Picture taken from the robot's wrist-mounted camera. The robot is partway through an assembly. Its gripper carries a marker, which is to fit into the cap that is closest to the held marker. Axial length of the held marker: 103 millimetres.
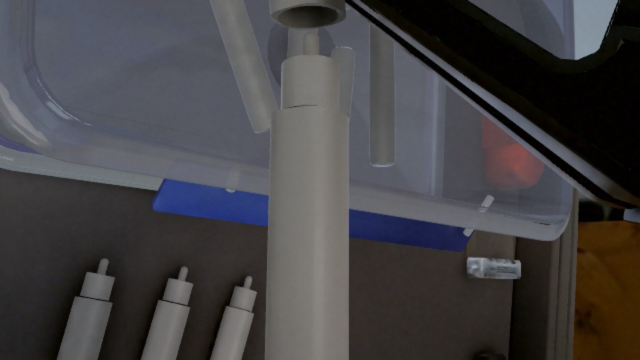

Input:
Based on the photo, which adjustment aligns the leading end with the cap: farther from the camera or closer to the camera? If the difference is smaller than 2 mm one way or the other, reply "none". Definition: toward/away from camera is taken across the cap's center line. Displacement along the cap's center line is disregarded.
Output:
none
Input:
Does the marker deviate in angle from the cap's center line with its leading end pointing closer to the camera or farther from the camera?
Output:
Farther
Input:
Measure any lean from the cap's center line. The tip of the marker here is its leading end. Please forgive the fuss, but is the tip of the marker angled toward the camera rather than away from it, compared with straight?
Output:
No
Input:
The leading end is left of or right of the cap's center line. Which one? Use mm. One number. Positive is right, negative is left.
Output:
0
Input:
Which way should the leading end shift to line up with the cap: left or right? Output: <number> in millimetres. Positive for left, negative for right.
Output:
0
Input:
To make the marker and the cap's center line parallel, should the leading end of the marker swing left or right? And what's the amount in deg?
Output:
4° left
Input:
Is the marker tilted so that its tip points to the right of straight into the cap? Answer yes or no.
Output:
yes
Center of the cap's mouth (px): (308, 17)
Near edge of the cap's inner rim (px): (307, 5)
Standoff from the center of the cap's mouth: 3 mm
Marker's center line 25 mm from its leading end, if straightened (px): (318, 170)
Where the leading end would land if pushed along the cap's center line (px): (310, 16)
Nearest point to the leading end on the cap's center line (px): (309, 32)
